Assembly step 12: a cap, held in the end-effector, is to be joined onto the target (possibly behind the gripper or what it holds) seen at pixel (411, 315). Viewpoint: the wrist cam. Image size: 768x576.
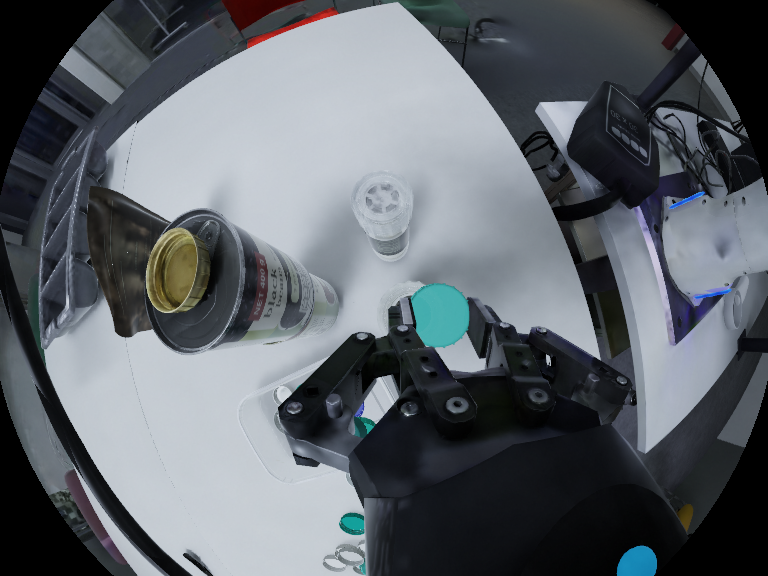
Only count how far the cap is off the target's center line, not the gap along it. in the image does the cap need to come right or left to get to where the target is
left
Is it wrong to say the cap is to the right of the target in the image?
No
